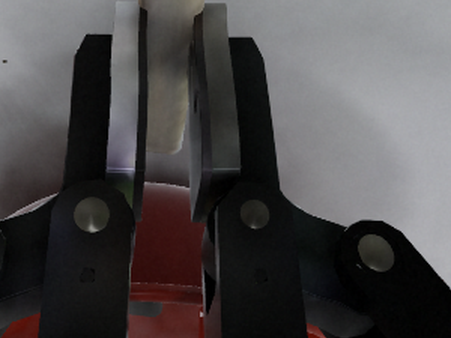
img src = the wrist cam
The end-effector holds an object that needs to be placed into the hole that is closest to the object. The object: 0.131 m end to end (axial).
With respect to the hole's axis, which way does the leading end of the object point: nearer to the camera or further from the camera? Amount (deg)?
further, 13°

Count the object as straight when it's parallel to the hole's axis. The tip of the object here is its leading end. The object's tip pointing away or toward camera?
away

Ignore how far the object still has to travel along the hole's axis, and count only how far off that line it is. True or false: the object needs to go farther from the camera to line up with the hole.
False

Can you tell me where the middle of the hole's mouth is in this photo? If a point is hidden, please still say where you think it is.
x=139, y=304

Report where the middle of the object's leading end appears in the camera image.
x=155, y=144

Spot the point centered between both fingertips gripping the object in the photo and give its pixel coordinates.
x=166, y=22

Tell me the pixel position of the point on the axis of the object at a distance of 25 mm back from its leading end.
x=160, y=99

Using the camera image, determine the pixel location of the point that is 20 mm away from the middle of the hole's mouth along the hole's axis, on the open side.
x=142, y=272

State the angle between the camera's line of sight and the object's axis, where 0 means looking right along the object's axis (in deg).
25°

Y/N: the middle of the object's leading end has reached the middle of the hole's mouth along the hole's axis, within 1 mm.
no

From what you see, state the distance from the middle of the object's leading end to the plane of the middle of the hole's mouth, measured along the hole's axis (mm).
69 mm

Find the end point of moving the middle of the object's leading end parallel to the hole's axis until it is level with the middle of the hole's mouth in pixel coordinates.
x=143, y=276

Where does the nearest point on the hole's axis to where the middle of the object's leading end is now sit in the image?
x=151, y=174

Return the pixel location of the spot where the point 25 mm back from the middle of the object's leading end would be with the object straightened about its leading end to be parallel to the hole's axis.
x=161, y=80
